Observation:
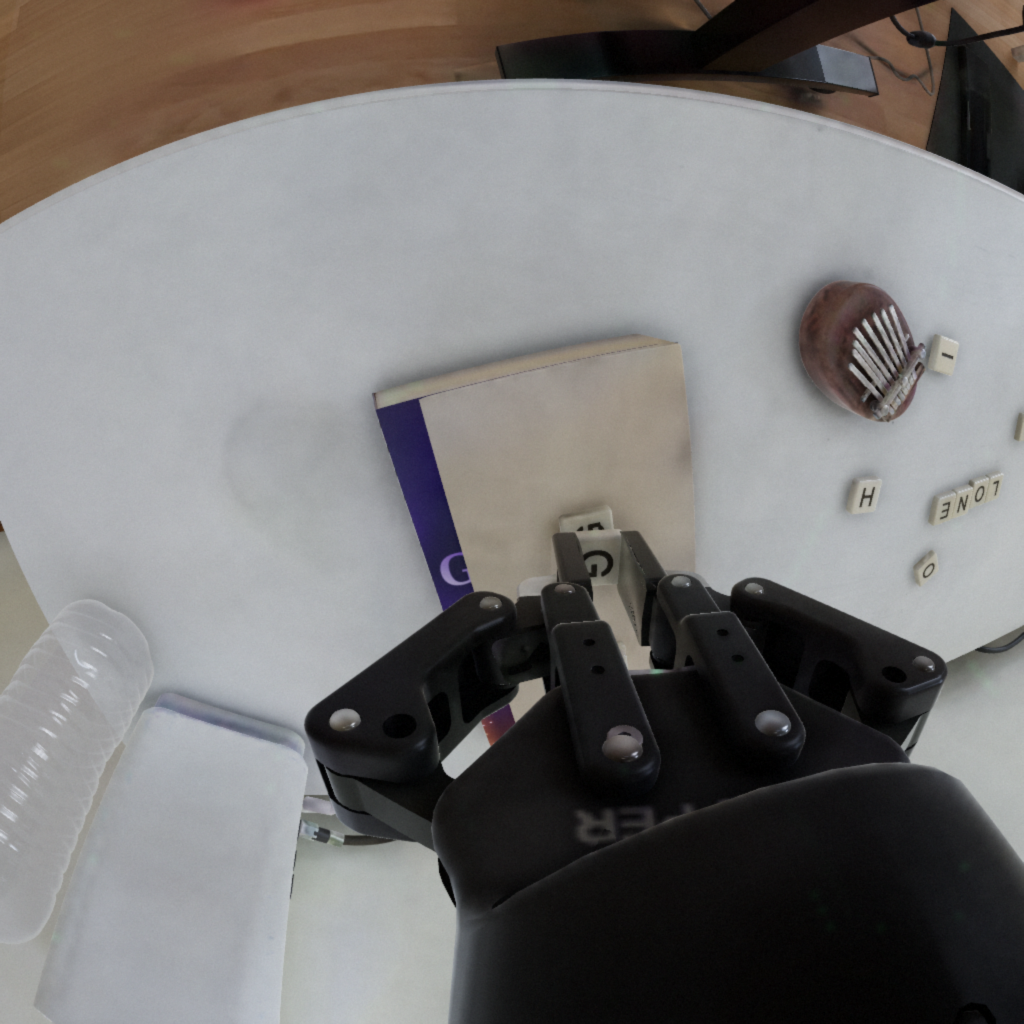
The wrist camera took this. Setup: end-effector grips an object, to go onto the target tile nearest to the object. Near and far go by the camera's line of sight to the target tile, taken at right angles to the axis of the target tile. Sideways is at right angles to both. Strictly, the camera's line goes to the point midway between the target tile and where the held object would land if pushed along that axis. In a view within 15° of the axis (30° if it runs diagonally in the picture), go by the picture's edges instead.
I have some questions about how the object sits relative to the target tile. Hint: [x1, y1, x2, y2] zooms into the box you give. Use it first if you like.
[530, 490, 660, 620]
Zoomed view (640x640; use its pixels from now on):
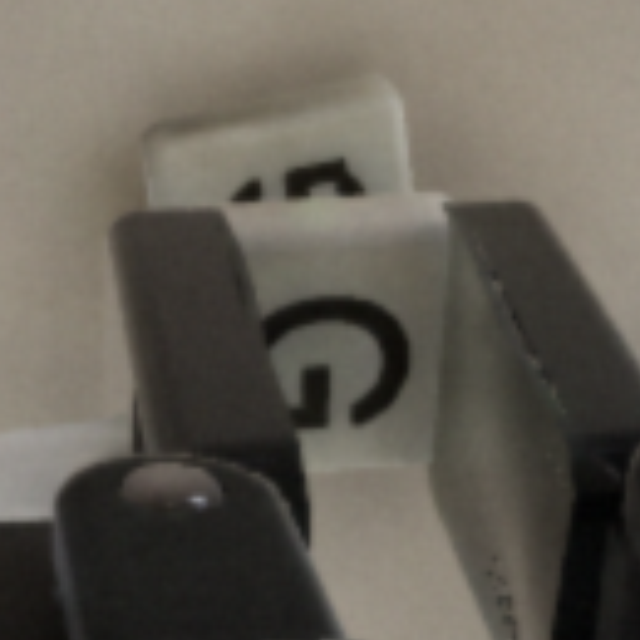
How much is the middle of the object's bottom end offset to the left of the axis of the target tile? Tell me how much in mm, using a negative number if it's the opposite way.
+1.5
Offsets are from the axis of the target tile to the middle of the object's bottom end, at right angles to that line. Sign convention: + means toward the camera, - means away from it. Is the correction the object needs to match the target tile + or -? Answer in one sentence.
The correction is -.
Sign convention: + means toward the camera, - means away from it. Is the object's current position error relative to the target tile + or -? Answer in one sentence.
The error is +.
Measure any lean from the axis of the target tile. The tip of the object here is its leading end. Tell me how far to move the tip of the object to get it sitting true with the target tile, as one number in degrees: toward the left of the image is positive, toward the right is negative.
4.7°
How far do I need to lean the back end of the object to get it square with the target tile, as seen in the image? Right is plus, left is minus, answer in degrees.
4.7°
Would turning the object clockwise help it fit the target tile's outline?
No.
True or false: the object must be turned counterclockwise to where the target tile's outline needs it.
True
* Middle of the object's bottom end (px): (310, 319)
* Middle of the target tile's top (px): (292, 234)
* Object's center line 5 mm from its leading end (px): (322, 358)
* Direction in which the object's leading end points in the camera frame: [-0.02, -0.45, 0.89]
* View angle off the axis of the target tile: 32.5 deg
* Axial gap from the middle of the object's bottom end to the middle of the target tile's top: 14.7 mm
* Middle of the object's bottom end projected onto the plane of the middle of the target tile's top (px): (261, 217)
